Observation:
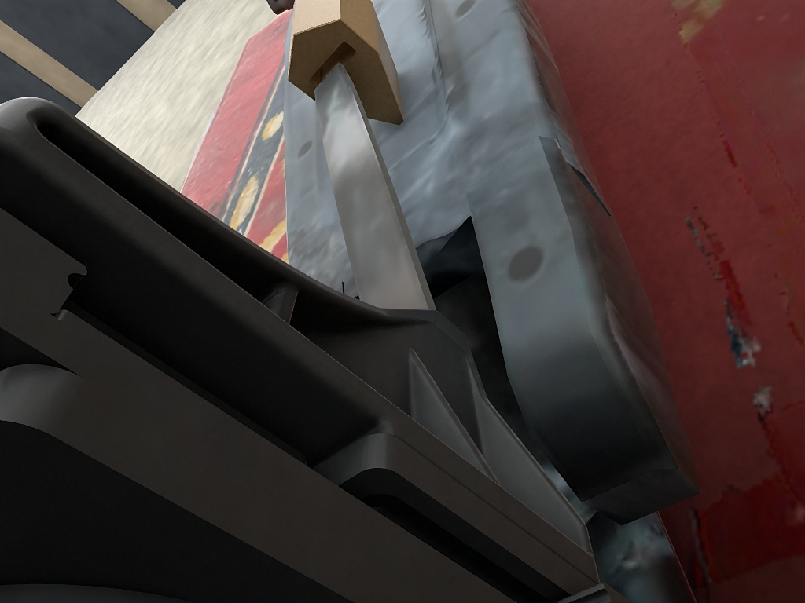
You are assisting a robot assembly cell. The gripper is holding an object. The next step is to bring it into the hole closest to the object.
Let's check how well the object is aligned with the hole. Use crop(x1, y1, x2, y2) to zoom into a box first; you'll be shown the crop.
crop(210, 30, 390, 210)
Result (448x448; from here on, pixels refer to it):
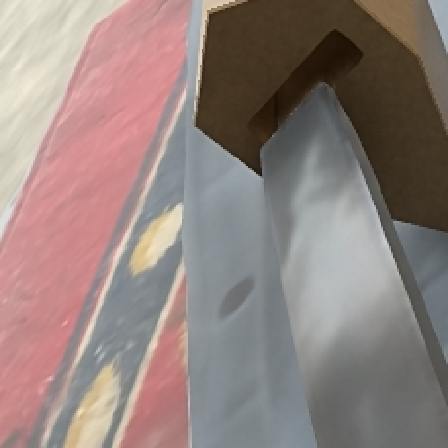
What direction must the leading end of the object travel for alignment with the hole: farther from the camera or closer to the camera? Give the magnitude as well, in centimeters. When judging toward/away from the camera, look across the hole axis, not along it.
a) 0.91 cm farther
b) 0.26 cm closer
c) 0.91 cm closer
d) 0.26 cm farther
b
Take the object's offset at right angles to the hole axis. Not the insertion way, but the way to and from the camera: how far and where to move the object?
2.6 mm closer to the camera
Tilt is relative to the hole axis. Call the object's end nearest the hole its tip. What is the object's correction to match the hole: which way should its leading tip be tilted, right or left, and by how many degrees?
Right, 9 degrees
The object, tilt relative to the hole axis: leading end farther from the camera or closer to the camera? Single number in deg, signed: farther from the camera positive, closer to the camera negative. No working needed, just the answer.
-6
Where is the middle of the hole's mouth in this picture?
(304, 91)
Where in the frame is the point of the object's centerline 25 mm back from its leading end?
(324, 218)
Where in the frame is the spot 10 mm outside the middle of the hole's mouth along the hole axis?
(305, 122)
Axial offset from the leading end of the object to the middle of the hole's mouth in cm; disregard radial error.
0.38 cm
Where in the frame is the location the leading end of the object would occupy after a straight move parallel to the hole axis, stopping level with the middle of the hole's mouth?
(295, 107)
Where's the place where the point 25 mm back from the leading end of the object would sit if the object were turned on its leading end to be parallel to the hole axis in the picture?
(296, 204)
